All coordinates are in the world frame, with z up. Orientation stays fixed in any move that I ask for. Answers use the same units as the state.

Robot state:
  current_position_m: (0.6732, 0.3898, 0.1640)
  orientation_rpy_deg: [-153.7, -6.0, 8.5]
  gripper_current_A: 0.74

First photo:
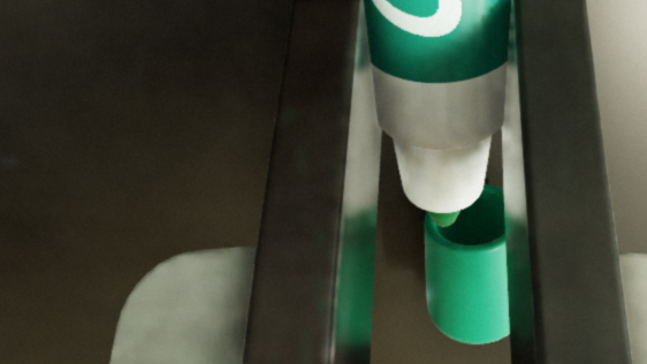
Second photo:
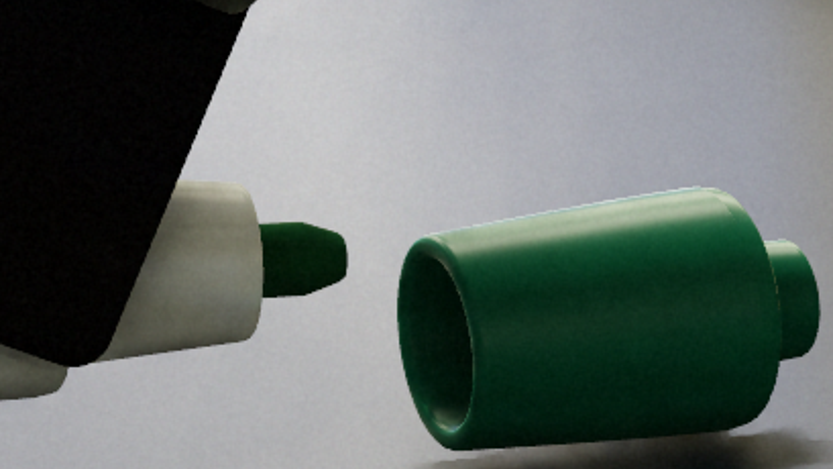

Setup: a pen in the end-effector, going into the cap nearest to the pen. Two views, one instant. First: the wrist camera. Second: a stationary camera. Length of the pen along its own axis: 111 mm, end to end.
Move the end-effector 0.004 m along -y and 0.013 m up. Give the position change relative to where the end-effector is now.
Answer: (0.0000, -0.0040, 0.0130)
